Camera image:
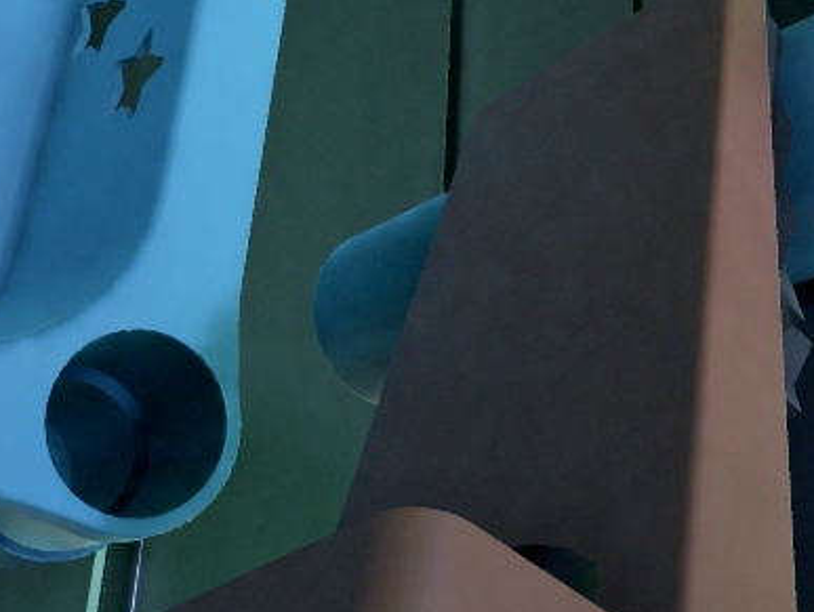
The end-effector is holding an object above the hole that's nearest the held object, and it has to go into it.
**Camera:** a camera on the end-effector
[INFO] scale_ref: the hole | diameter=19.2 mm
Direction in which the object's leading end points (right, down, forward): [-0.78, 0.35, 0.52]
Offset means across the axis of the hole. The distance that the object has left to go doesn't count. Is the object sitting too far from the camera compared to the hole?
Yes
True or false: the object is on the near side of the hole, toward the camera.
False
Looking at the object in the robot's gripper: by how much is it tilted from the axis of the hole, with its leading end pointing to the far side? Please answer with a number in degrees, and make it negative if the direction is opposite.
-6
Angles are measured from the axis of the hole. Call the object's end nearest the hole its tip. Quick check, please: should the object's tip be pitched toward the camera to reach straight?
No
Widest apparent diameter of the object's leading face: 176 px
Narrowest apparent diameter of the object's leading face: 130 px
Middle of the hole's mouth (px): x=141, y=421
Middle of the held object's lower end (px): x=377, y=323
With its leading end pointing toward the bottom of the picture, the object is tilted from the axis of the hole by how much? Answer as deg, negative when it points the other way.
0
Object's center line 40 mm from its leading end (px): x=696, y=196
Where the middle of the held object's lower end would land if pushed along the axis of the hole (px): x=242, y=376
